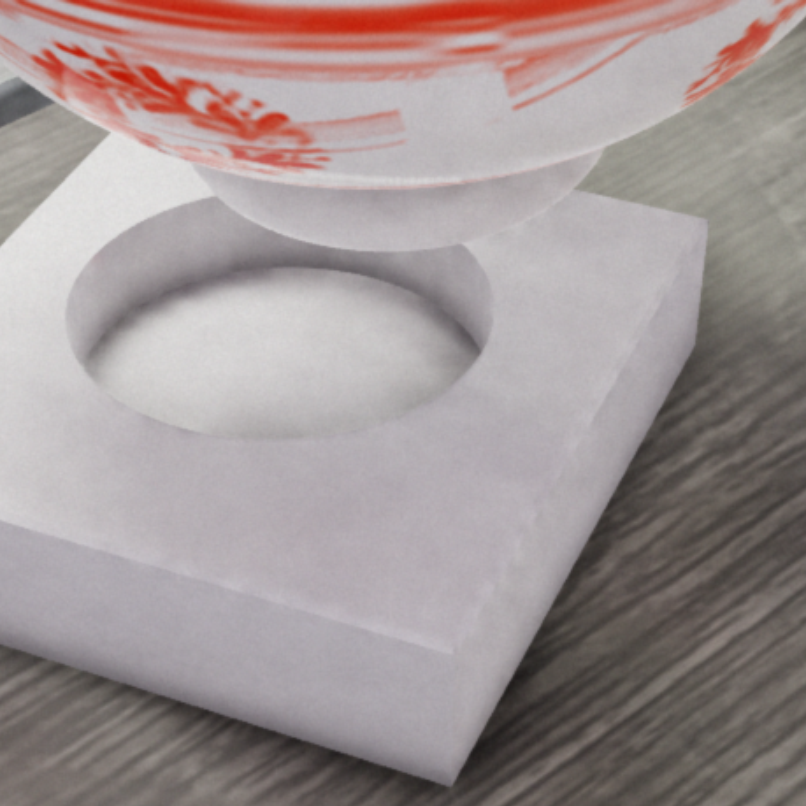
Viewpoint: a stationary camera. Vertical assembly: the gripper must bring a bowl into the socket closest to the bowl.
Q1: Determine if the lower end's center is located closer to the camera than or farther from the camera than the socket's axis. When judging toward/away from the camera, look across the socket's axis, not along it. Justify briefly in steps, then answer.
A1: Lower end at [394, 120], socket at [279, 305]
Gap along the axis ≈ 30.9 mm
Pushed straight in, it lands at [394, 342]
Its miss has a component of 39.0 px closer to the camera
Scale that way ≈ 4.81 px/mm
Offset = 39.0 / 4.81 = 8.1 mm
So: closer

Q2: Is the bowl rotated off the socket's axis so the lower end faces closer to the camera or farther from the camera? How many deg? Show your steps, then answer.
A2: If it were straight, the bowl would be seen about 59° from end-on
It's seen about 54° from end-on
Its rear end leans 59 - 54 = 5° closer to the camera, so its lower end points farther from the camera
So: 5 deg farther

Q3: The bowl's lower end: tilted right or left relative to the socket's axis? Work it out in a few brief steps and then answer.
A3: Lower end at [394, 120]
10 mm back along its center line: [392, 45]
If it were straight, that would be at [395, 41]
The difference has a component of 2.7 px left
At about 9.13 px/mm, that's 2.7 / 9.13 = 0.3 mm
Its rear end leans asin(0.3 / 10) = 2° that way, so its lower end points right
So: right
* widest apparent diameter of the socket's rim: 429 px
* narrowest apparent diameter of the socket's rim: 249 px
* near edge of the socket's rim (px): [278, 440]
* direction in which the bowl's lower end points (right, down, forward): [0.04, 0.68, 0.73]
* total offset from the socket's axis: 16.2 mm
